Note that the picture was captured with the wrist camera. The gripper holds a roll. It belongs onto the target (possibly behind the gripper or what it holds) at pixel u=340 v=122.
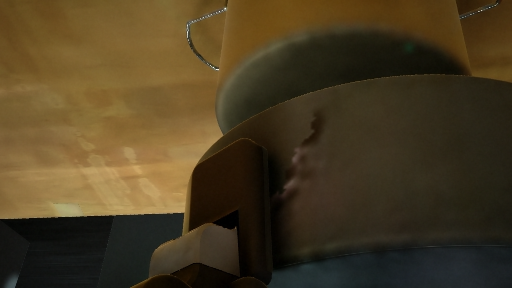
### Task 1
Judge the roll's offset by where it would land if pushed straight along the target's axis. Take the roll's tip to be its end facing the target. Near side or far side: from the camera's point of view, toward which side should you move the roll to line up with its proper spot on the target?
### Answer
Near side
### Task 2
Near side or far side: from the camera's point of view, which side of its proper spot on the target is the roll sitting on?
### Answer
Far side
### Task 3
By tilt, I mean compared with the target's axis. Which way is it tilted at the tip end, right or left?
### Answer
left
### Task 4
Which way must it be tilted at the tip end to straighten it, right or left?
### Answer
right
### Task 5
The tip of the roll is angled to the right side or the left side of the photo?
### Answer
It is angled to the left side.
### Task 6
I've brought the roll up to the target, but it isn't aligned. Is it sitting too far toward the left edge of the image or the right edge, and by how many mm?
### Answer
The right edge, 12.3 mm
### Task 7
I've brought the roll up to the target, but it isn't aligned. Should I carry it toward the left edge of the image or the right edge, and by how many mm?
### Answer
The left edge, 12.3 mm
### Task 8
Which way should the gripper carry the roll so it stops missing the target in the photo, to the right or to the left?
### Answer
It should carry it to the left.
